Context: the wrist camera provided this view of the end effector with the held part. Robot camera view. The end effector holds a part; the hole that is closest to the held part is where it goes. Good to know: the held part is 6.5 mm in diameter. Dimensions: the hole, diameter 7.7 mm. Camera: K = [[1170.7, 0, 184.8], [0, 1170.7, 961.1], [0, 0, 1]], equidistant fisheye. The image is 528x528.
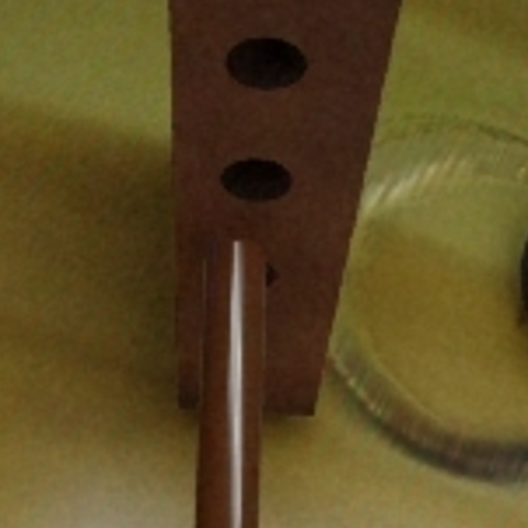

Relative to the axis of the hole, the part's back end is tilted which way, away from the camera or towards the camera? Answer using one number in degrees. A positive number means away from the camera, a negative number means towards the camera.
8

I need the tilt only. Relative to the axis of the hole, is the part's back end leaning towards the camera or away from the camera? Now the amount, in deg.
8° away

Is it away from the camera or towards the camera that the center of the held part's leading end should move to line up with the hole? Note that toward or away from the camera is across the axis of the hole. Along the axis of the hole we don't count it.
Towards

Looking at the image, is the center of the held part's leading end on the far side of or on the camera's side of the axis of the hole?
Far side

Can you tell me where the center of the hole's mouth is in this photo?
(256, 180)

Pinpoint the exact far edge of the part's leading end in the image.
(235, 262)

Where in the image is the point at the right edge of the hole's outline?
(292, 182)

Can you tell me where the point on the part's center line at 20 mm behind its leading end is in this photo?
(230, 414)

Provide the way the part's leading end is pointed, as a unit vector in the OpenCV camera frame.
[0.04, -0.99, -0.11]

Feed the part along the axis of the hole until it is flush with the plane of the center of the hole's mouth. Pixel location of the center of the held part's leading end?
(238, 194)
